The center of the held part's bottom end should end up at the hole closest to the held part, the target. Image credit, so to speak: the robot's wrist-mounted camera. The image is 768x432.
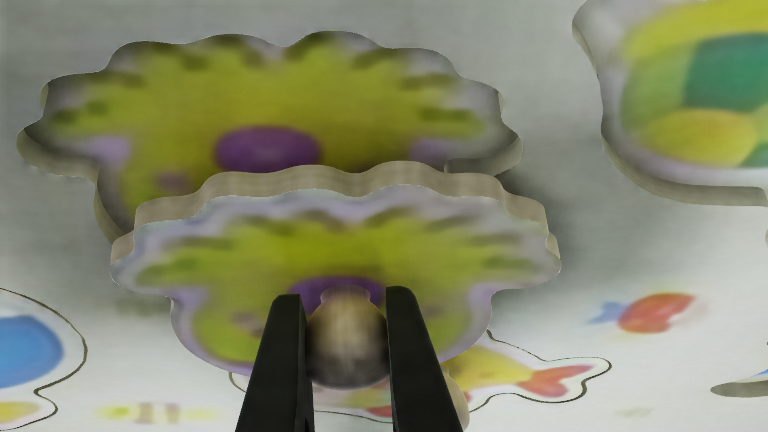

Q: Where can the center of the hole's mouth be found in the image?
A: (276, 179)
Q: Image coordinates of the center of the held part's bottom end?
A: (338, 274)
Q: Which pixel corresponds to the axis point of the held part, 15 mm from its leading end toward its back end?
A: (341, 374)
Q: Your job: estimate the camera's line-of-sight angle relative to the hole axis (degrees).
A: 54.2 degrees
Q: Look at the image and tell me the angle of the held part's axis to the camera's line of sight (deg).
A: 60.4 degrees
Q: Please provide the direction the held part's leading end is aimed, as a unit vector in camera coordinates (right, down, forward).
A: [-0.06, -0.83, 0.55]
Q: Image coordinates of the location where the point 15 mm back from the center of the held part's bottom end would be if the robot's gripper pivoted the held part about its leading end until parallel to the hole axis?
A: (339, 374)
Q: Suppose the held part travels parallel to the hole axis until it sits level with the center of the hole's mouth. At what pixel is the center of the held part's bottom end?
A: (337, 241)
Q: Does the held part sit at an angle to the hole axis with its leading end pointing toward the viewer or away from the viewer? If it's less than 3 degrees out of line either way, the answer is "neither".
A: neither
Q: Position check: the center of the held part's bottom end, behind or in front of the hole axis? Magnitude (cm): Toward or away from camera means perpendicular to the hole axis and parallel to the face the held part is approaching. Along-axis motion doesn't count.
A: behind, 1.5 cm
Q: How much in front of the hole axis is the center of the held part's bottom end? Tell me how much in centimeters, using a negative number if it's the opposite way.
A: -1.5
